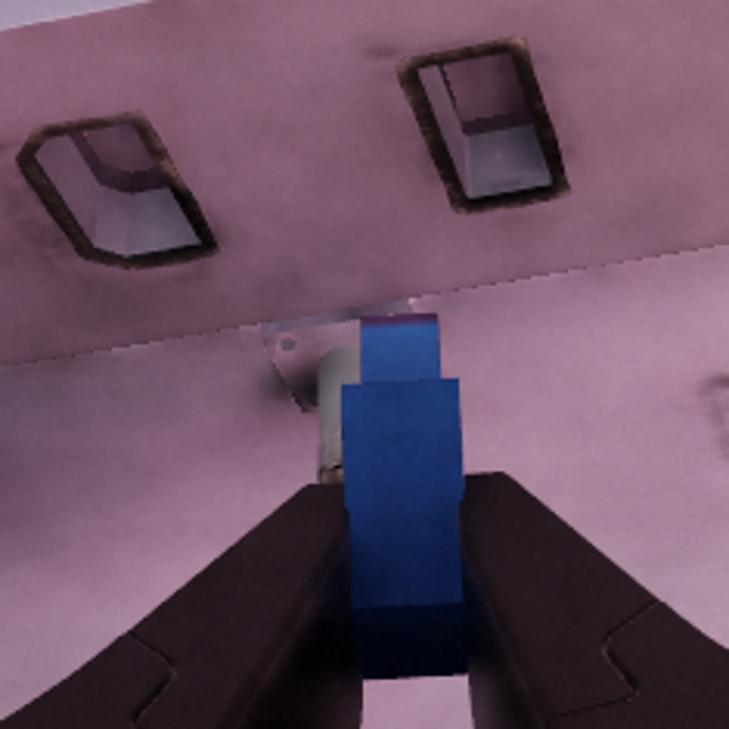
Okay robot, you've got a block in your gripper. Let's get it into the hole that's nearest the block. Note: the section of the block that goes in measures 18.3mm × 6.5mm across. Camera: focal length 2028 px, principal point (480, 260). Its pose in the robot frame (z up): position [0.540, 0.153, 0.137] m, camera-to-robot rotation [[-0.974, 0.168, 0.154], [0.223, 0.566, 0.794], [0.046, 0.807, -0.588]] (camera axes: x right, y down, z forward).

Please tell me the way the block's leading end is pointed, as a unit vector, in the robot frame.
[0.03, 0.16, -0.99]
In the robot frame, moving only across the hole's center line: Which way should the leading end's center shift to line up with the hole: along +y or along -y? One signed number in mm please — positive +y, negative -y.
+0.4
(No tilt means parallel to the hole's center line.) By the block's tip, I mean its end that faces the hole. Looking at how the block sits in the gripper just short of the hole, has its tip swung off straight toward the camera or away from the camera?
Its tip has swung 9.7° away from the camera.
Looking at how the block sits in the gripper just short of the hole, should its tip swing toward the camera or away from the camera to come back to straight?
Its tip should swing 9.7° toward the camera.
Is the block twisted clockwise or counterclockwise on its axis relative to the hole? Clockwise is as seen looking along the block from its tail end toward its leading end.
Clockwise
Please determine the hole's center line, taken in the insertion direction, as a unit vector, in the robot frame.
[0.00, 0.00, -1.00]
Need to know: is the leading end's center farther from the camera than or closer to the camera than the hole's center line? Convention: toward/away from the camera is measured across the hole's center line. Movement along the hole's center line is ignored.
Farther
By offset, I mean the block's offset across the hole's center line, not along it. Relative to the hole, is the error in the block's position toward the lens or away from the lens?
Away from the lens
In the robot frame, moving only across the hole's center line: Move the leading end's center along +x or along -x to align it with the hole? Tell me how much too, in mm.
-x, 8.5 mm
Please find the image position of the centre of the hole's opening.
(487, 131)
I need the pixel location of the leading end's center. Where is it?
(405, 388)
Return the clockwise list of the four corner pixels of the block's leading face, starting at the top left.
(360, 316), (438, 312), (447, 454), (375, 458)
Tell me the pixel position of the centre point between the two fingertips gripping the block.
(420, 512)
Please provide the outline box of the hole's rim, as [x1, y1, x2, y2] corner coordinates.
[414, 51, 555, 205]
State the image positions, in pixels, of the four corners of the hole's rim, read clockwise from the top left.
(414, 69), (510, 51), (555, 189), (467, 205)
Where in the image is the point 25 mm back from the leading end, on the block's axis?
(410, 627)
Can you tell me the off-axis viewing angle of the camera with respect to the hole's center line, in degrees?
50.3°
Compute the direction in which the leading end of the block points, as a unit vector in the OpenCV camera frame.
[-0.04, -0.70, 0.72]
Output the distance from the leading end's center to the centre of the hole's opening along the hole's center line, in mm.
27.1 mm
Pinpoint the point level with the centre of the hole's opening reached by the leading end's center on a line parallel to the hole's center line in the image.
(398, 145)
